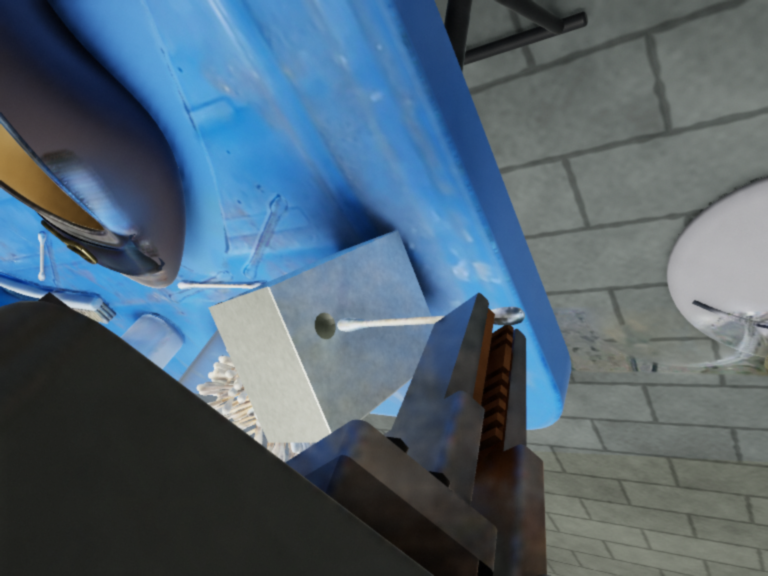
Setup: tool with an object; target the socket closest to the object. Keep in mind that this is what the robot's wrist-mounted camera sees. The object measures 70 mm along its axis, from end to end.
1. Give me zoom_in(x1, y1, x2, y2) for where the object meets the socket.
zoom_in(300, 270, 410, 380)
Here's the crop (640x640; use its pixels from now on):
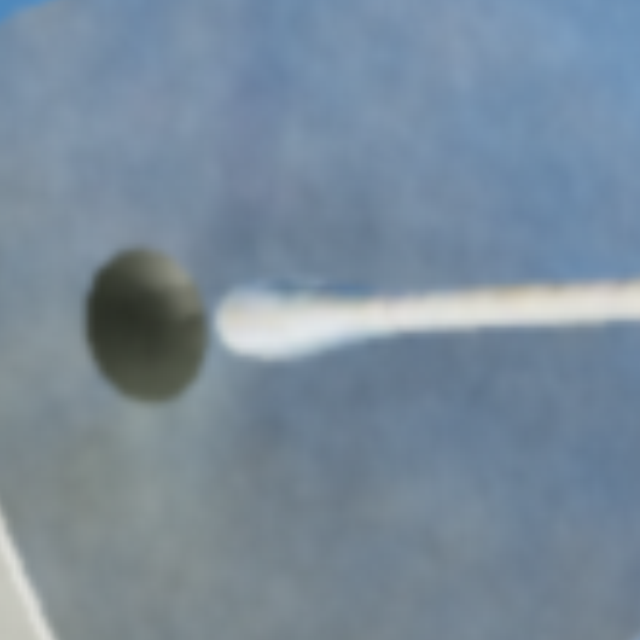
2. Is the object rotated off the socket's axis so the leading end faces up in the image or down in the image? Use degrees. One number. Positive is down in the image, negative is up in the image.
-6
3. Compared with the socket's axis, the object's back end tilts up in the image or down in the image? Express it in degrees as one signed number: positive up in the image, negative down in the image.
-6
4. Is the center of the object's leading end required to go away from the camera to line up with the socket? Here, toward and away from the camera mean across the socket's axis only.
No
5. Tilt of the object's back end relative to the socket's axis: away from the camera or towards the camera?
Towards
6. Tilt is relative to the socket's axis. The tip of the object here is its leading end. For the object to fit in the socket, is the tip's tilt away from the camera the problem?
Yes
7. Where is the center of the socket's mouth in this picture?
(147, 325)
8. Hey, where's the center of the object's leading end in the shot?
(230, 319)
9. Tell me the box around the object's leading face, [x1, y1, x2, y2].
[204, 286, 256, 353]
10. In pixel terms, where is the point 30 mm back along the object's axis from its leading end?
(600, 300)
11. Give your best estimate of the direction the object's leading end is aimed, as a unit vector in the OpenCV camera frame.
[-0.69, 0.08, 0.72]
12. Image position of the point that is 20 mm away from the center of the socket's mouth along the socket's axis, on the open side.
(389, 268)
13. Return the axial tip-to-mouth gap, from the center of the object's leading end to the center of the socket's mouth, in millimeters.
1 mm
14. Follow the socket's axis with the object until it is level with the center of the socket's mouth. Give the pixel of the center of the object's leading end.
(216, 323)
